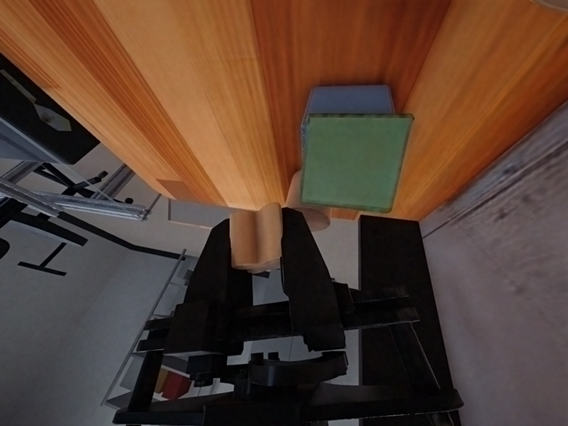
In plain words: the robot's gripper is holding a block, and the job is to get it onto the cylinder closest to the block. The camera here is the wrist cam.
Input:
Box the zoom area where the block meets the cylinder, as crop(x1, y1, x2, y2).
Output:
crop(170, 100, 380, 310)
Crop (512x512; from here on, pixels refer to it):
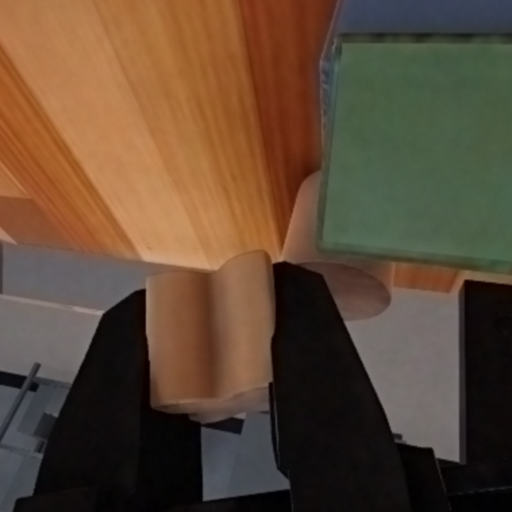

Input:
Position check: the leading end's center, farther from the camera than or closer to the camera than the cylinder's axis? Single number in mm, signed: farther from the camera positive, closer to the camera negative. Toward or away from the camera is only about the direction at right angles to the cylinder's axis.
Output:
-11

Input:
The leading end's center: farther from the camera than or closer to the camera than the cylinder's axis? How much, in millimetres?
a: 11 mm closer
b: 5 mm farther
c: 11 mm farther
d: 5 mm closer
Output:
a

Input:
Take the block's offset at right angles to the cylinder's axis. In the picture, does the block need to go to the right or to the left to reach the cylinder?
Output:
It needs to go to the right.

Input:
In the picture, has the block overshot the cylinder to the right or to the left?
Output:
It has overshot to the left.

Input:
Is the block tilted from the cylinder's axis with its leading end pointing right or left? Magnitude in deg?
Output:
Left, 19.8°

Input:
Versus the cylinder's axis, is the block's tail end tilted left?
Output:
No

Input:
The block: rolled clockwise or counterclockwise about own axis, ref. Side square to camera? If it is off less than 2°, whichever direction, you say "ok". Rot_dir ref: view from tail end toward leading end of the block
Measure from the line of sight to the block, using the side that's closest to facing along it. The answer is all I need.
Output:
Counterclockwise

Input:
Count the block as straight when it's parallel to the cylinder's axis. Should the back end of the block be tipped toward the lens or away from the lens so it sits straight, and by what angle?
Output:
Toward the lens, 2.5°

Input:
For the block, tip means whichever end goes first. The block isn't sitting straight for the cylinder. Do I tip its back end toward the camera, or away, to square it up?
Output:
Toward

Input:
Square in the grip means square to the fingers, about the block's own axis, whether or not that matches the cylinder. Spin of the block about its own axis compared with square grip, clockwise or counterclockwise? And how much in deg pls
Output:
Counterclockwise, 0.2°
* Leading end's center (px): (225, 286)
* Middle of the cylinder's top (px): (331, 294)
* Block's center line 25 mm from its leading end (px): (234, 406)
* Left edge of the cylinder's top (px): (274, 280)
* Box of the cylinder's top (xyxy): [274, 261, 391, 322]
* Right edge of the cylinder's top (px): (388, 308)
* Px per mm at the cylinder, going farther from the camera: 2.1
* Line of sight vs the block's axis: 63.9°
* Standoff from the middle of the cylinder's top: 11 mm
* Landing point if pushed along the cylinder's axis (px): (238, 246)
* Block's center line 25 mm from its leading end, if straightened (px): (187, 402)
